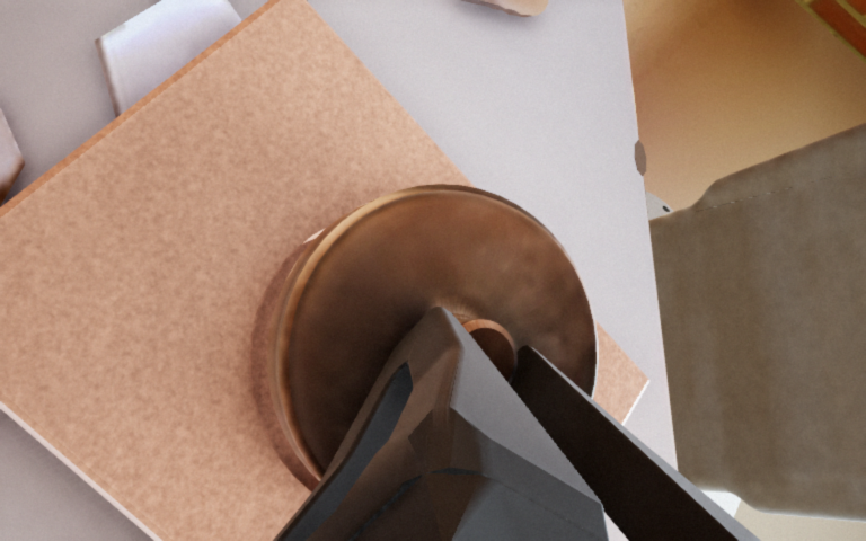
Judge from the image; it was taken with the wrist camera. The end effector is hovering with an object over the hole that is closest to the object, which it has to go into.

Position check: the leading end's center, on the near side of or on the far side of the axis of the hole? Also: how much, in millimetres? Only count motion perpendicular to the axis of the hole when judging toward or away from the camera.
0 mm

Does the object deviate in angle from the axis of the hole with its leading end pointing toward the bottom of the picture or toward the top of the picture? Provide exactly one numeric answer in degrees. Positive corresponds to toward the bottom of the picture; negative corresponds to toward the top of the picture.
-8

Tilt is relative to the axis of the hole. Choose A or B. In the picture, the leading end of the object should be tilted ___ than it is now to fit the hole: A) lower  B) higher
A

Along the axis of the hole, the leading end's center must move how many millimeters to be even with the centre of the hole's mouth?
14 mm

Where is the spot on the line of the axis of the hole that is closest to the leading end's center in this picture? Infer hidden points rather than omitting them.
(428, 354)

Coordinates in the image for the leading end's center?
(428, 353)

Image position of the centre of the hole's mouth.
(399, 361)

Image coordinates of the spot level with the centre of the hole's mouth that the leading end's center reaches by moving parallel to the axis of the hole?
(399, 359)

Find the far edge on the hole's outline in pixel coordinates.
(521, 333)

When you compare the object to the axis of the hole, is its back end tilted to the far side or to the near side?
Near side

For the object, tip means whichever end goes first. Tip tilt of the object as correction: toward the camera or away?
As correction, the tip should be tilted 8° toward the camera.

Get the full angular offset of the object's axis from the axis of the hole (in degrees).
11
